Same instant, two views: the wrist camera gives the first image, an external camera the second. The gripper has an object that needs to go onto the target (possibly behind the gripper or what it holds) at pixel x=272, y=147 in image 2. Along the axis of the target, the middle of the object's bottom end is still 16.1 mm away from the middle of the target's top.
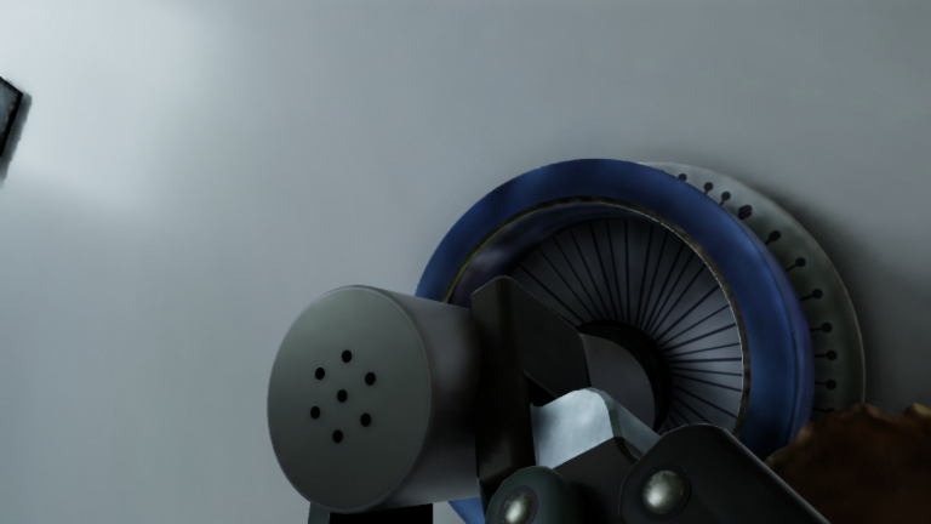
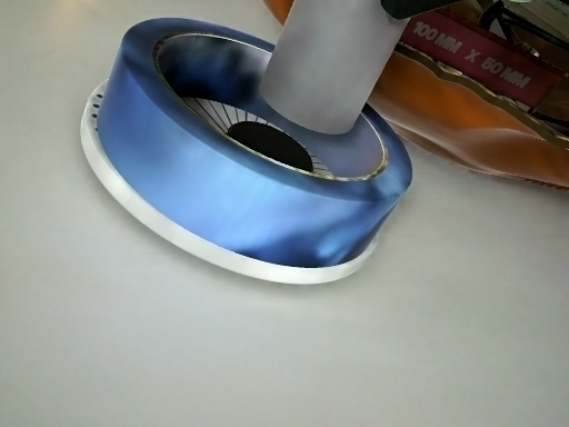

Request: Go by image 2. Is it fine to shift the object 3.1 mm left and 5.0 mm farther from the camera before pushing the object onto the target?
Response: Not yet. That move goes the wrong way. Tilt the object's back end 3° right and 4° farther from the camera, pivoting on its leading end. Shift the object 3.1 mm left and 5.0 mm closer to the camera. Then push it straight on.
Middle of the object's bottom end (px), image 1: [586, 407]
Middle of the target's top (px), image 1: [595, 386]
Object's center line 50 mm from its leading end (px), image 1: [457, 401]
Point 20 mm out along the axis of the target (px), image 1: [561, 388]
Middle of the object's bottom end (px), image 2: [307, 103]
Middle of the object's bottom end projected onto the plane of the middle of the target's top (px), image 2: [284, 145]
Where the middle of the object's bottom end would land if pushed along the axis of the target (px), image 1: [612, 404]

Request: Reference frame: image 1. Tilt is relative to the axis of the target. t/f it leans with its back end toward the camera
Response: false

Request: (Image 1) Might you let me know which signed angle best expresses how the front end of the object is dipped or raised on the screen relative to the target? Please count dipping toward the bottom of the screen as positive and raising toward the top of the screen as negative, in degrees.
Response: +4°

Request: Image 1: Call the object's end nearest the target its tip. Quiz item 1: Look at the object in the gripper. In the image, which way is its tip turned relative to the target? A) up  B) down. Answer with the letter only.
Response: B
